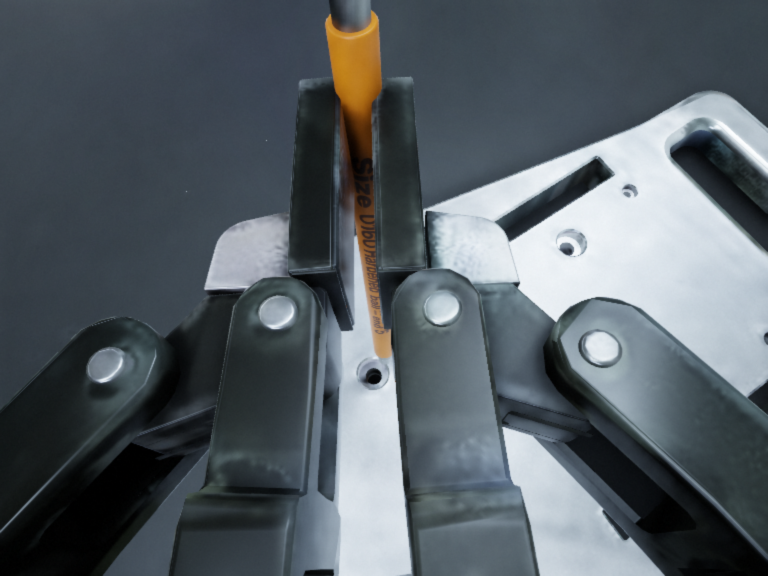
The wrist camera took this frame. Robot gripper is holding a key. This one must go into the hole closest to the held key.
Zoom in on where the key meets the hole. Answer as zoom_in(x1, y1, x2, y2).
zoom_in(330, 300, 440, 410)
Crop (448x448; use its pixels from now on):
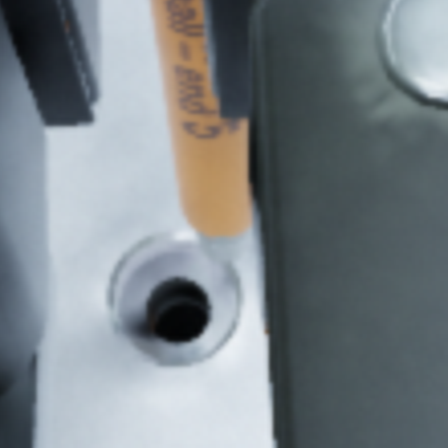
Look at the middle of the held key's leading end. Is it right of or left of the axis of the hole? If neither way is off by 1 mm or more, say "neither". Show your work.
Bottom at (226, 242), hole at (174, 298)
Gap along the axis ≈ 3.1 mm
Pushed straight in, it lands at (227, 249)
Its miss has a component of 52.1 px right
Scale that way ≈ 10.42 px/mm
Offset = 52.1 / 10.42 = 5.0 mm
Answer: Right
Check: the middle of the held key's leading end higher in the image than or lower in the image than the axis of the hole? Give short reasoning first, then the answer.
Bottom at (226, 242), hole at (174, 298)
Gap along the axis ≈ 3.1 mm
Pushed straight in, it lands at (227, 249)
Its miss has a component of 49.0 px up in the image
Scale that way ≈ 10.35 px/mm
Offset = 49.0 / 10.35 = 4.7 mm
Answer: Higher
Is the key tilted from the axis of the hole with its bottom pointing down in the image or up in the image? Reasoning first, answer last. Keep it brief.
Bottom at (226, 242)
30 mm back along its center line: (212, 116)
If it were straight, that would be at (216, 164)
The difference has a component of 49.3 px up in the image
At about 11.87 px/mm, that's 49.3 / 11.87 = 4.2 mm
Its tail end leans asin(4.2 / 30) = 8° that way, so its bottom points down in the image
Answer: Down
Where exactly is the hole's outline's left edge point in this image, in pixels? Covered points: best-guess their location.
(112, 298)
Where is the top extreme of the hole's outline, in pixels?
(175, 236)
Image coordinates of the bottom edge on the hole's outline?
(174, 361)
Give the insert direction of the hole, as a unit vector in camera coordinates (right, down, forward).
[0.03, 0.34, 0.94]
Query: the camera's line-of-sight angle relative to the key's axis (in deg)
20°
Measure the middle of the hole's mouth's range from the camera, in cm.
20.2 cm
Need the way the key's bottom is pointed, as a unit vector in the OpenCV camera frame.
[0.04, 0.47, 0.88]
